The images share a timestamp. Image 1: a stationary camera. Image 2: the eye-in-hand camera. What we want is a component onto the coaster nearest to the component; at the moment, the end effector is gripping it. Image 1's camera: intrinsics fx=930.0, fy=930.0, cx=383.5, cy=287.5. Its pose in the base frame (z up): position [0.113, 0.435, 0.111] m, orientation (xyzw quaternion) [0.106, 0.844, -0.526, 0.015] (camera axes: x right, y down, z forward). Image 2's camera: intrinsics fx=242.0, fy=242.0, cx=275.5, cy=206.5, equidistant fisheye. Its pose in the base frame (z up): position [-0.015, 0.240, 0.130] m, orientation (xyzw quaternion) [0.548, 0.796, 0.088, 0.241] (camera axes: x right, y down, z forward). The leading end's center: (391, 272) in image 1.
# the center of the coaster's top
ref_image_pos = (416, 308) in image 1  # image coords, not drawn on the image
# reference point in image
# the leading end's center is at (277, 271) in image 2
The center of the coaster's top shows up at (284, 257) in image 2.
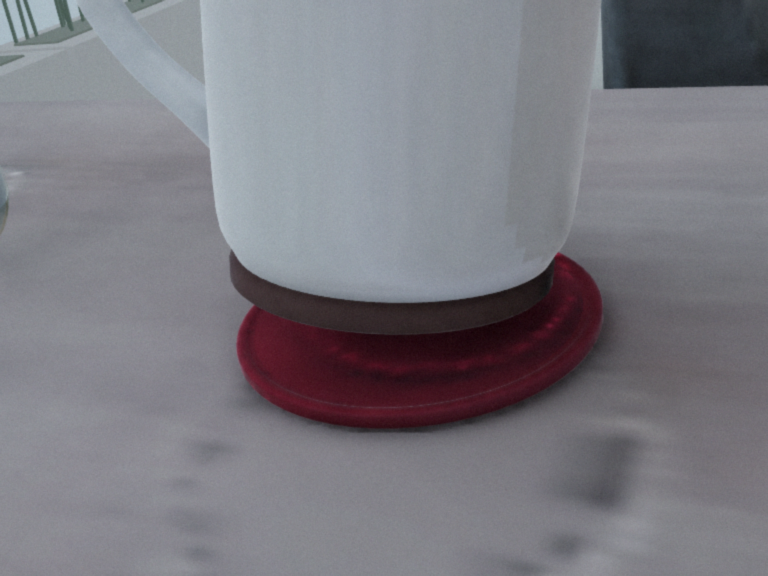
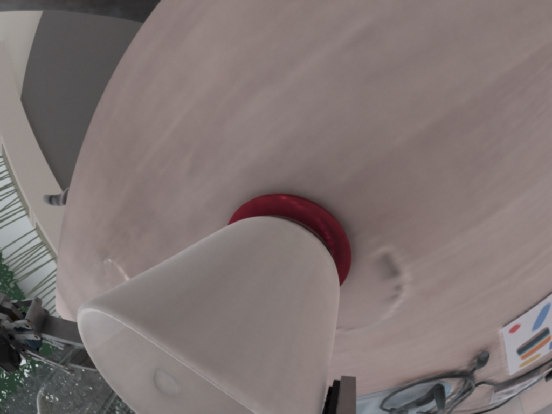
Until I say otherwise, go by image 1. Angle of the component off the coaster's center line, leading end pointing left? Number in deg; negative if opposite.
8.9
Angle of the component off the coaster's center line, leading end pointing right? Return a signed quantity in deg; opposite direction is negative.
-8.9
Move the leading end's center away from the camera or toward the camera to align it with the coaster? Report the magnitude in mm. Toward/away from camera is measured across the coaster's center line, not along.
away, 0.2 mm
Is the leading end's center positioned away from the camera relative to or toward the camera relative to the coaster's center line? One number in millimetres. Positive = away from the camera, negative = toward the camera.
-0.2
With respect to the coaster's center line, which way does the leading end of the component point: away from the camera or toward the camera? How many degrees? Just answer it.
toward, 5.6 degrees
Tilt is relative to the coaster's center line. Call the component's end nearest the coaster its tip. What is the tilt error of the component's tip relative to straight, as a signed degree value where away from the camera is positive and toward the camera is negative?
-5.6°
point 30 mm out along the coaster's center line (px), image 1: (399, 192)
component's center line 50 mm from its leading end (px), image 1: (395, 56)
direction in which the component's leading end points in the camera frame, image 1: [-0.01, 0.93, 0.36]
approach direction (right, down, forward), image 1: [0.14, 0.88, 0.45]
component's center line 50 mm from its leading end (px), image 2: (245, 318)
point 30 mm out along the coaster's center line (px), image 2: (270, 287)
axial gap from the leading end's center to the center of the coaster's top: 10.6 mm
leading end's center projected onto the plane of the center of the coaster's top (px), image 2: (281, 261)
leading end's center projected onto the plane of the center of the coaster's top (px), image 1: (397, 311)
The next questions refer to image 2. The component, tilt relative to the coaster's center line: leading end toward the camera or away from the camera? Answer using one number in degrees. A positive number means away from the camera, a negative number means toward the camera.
9.5
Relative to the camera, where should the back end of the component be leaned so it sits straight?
Away from the camera
